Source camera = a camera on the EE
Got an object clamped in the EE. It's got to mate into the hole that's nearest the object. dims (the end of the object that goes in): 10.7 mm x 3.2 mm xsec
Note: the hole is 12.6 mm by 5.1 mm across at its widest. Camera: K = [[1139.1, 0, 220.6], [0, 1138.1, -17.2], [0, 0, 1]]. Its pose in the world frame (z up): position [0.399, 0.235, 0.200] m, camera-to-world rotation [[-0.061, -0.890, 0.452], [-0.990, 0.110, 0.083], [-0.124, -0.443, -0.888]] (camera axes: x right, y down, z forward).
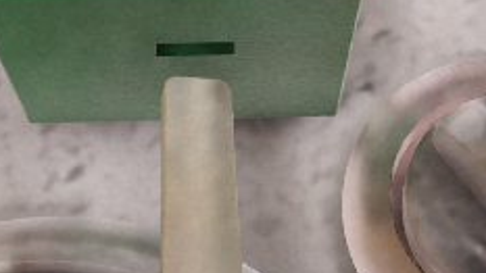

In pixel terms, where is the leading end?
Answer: (196, 82)
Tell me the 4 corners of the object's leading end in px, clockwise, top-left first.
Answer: (164, 75), (230, 79), (227, 89), (162, 85)
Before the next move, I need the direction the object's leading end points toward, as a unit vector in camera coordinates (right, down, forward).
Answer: [-0.01, -0.85, 0.52]
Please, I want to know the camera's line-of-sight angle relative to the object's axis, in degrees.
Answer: 64°
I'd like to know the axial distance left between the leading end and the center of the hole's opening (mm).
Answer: 7 mm
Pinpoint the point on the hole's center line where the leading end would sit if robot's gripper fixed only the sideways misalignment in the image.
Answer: (195, 88)
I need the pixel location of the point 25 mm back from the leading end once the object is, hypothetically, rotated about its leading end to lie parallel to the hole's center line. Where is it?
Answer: (198, 243)
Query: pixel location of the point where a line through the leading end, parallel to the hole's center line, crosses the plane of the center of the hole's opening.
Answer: (196, 43)
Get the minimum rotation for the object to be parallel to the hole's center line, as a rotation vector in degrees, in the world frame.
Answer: [0, -5, 0]
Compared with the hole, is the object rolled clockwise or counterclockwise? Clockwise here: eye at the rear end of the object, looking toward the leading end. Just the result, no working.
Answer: Clockwise
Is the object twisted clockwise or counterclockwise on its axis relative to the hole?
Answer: Clockwise
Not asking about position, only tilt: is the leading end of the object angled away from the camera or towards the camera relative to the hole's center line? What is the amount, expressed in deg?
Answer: Away, 5°
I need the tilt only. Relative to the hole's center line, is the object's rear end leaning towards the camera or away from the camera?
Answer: Towards
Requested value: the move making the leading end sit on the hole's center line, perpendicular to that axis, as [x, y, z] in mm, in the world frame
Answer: [0.0, 0.6, -2.3]
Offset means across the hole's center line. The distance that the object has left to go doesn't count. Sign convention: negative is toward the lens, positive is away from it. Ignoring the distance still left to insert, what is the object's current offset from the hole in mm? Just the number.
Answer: -2
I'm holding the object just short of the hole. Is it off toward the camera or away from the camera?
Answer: It's off toward the camera.
